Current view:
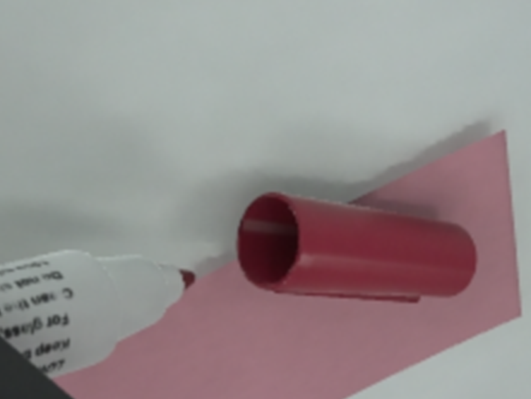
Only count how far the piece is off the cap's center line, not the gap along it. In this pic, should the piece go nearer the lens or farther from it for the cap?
Nearer

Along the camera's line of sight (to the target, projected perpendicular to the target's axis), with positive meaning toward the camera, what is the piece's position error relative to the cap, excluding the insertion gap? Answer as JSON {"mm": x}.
{"mm": -5}

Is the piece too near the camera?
No

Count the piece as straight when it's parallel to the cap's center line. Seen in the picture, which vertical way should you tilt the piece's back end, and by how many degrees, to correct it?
Up, 13°

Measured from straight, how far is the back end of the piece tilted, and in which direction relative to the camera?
11°, toward the camera

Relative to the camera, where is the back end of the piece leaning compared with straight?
Toward the camera

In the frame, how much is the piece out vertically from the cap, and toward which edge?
7 mm, toward the bottom edge
